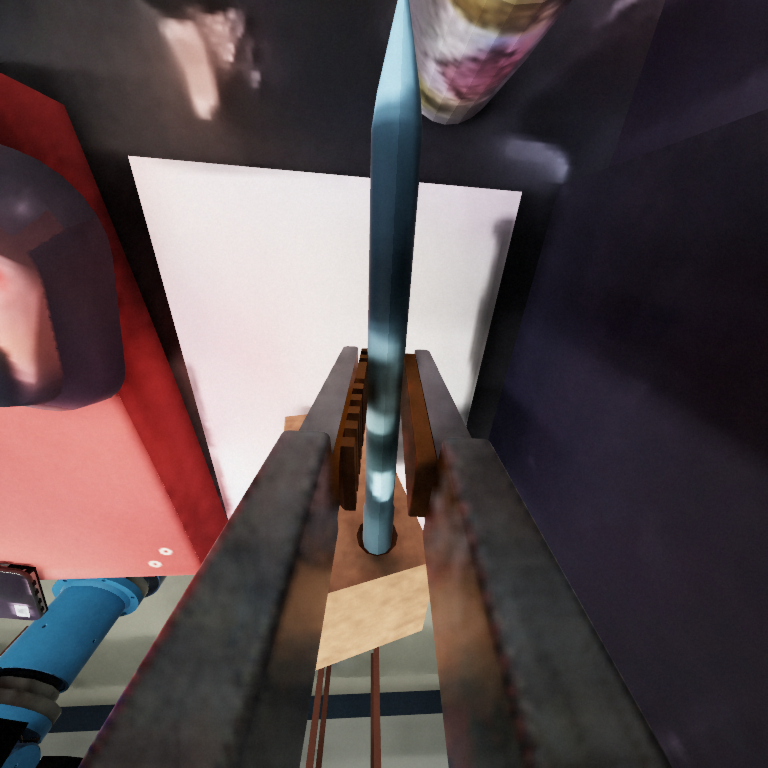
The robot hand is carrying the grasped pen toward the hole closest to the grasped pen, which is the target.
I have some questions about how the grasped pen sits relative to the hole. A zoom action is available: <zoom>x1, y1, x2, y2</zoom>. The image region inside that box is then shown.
<zoom>260, 460, 440, 640</zoom>
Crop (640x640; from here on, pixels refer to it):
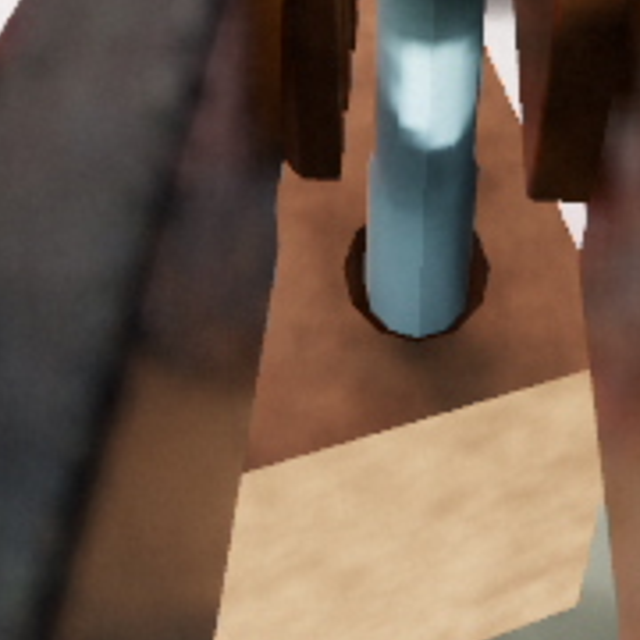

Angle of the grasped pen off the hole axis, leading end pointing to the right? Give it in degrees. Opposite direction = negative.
0

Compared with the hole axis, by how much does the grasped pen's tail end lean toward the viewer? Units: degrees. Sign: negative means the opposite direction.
-1

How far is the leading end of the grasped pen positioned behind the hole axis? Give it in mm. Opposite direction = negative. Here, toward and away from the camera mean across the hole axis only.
-4.3
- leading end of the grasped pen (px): (416, 292)
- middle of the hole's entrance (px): (416, 266)
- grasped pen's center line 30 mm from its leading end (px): (426, 86)
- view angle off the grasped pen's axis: 34°
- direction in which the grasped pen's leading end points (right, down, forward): [-0.04, 0.91, 0.42]
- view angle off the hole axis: 34°
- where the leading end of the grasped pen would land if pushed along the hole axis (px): (416, 304)
